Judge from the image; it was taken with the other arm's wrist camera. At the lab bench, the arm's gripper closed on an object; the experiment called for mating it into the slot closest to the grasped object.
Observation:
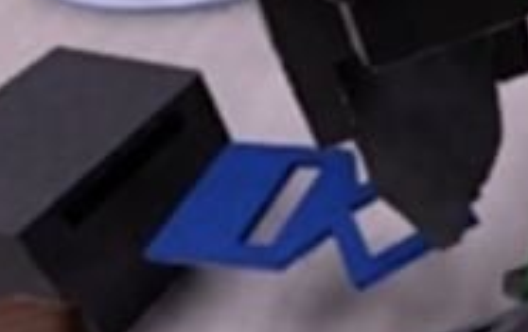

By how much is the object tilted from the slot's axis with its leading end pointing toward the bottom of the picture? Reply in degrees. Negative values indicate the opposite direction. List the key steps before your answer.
Leading end at (192, 197)
50 mm back along its center line: (377, 212)
If it were straight, that would be at (386, 234)
The difference has a component of 20.2 px toward the top of the picture
At about 4.45 px/mm, that's 20.2 / 4.45 = 4.5 mm
Its tail end leans asin(4.5 / 50) = 5° that way, so its leading end points toward the bottom of the picture
Answer: 5
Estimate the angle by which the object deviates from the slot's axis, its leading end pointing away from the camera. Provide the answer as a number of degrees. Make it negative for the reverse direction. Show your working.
If it were straight, the object would be seen about 52° from end-on
It's seen about 46° from end-on
Its tail end leans 52 - 46 = 6° nearer to the camera, so its leading end points further from the camera
Answer: 6
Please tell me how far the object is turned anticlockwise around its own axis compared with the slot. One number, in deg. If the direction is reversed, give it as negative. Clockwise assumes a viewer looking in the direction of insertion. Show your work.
Across its leading end, its midline runs from (146, 257) to (233, 144)
Matched to the slot, that would run from (140, 250) to (238, 150)
So it's rolled about 8° anticlockwise
Answer: 8
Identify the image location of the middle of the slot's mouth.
(128, 165)
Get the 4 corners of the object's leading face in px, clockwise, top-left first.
(230, 140), (236, 148), (150, 260), (142, 253)
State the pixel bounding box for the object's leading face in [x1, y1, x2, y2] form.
[142, 140, 236, 260]
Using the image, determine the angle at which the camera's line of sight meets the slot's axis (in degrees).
49°
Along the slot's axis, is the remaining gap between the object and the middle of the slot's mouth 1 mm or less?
no
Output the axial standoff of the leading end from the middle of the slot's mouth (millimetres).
18.6 mm
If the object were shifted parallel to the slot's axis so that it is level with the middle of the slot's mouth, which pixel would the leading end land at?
(122, 184)
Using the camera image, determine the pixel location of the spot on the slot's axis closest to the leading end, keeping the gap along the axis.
(198, 178)
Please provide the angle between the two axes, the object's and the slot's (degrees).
8°
